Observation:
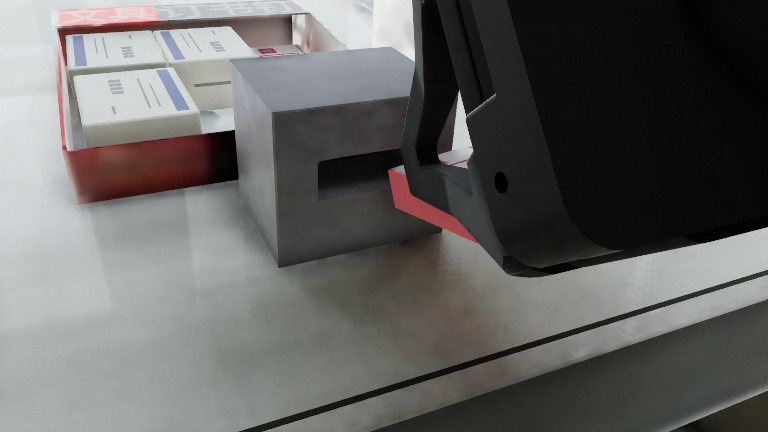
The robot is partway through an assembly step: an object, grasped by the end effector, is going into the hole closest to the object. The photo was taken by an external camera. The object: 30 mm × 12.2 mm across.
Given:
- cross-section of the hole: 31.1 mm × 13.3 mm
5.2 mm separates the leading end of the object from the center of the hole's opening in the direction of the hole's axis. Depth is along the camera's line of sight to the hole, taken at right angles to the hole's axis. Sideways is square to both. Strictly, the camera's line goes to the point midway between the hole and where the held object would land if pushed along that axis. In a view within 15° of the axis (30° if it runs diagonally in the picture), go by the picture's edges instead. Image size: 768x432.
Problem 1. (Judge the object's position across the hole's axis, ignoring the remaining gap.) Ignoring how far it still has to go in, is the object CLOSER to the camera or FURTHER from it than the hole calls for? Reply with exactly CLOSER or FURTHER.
FURTHER
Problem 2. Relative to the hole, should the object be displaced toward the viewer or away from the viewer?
Toward the viewer
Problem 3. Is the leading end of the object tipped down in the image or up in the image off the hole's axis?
Down
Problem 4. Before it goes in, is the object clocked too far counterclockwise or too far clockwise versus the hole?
counterclockwise
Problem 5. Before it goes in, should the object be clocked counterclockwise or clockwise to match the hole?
clockwise
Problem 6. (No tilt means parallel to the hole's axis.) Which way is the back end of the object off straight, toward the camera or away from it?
Toward the camera, by 14°.
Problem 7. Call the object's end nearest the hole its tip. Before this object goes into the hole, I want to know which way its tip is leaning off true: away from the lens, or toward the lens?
Away from the lens
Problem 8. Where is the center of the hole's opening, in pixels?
(366, 173)
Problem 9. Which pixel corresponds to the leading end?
(434, 175)
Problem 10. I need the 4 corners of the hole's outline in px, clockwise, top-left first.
(317, 160), (413, 146), (410, 184), (317, 201)
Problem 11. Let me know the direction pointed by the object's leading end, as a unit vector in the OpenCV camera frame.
[-0.41, -0.20, 0.89]
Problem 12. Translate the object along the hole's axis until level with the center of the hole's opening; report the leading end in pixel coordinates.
(426, 168)
